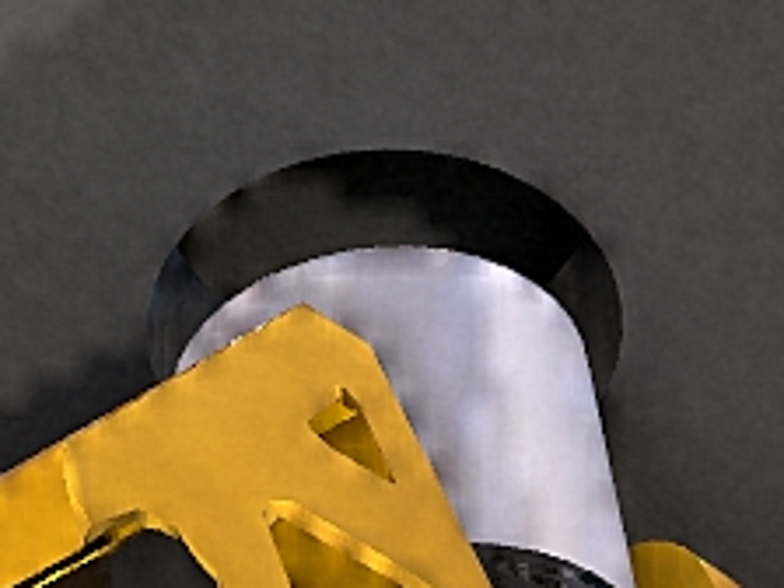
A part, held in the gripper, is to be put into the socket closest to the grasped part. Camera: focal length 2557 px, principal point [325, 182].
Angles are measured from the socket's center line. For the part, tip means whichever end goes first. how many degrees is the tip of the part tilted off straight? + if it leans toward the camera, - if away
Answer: +7.3°

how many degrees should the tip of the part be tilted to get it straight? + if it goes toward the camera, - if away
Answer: -7.3°

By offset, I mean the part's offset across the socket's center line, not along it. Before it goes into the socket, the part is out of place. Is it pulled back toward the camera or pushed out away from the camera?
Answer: Pulled back

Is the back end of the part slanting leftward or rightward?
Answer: It slants rightward.

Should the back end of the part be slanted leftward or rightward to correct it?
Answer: It should be slanted leftward.
